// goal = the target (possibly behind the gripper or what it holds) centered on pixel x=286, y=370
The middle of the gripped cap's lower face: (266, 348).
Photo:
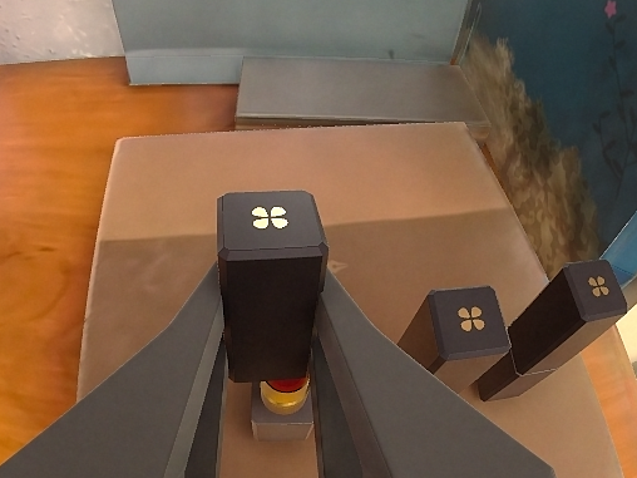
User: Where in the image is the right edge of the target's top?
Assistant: (310, 371)
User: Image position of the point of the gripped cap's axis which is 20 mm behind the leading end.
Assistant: (267, 298)
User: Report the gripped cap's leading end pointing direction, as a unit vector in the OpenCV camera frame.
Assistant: [-0.03, 0.86, 0.50]
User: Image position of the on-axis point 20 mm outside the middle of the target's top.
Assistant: (289, 344)
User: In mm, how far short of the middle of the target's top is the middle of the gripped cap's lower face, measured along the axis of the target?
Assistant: 8.5 mm
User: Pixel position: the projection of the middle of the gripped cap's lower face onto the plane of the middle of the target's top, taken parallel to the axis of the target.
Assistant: (266, 358)
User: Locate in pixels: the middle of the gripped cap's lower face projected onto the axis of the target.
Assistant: (287, 360)
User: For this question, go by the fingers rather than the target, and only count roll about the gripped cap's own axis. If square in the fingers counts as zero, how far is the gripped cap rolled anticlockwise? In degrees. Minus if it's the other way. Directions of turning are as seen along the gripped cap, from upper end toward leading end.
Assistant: 5
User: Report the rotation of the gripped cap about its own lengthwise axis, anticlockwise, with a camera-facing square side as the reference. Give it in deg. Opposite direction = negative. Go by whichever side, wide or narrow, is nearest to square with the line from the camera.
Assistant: 6
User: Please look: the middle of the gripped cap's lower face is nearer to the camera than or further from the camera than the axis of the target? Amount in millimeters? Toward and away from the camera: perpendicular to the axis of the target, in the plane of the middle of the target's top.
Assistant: Further, 3.3 mm
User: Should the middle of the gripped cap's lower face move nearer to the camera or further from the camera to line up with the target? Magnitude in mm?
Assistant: Nearer, 3.3 mm
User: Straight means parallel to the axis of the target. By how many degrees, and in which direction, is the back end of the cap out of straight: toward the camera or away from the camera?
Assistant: 14°, away from the camera
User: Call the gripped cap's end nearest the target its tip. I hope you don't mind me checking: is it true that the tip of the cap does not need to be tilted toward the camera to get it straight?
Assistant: Yes
